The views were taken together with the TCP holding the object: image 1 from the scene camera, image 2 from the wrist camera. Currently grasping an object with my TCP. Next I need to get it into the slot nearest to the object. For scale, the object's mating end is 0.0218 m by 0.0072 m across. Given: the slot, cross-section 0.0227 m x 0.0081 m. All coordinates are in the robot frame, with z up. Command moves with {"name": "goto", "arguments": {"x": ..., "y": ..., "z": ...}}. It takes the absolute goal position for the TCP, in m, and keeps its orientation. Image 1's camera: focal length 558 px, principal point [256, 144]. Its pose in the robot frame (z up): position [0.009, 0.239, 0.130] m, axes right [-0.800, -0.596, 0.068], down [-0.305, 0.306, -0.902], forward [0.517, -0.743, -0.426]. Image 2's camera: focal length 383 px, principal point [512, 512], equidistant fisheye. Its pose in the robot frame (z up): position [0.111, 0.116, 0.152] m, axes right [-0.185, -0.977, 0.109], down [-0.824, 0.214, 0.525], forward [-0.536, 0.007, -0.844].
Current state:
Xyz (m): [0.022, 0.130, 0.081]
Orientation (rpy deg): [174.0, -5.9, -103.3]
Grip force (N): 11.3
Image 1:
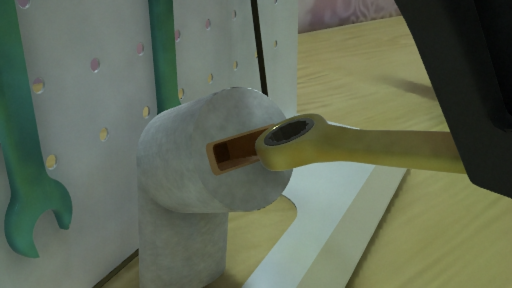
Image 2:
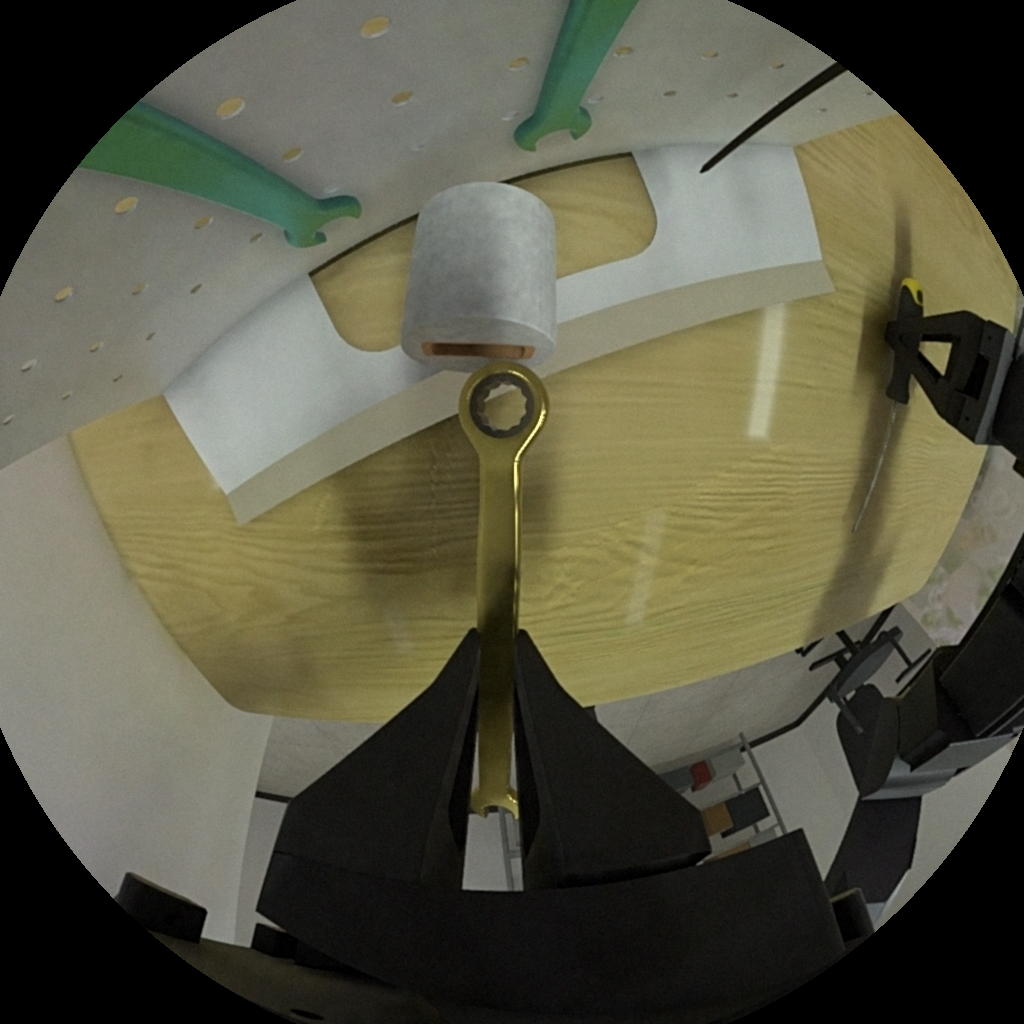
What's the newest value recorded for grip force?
11.3 N
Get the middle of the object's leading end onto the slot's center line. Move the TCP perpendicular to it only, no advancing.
{"name": "goto", "arguments": {"x": 0.023, "y": 0.137, "z": 0.080}}
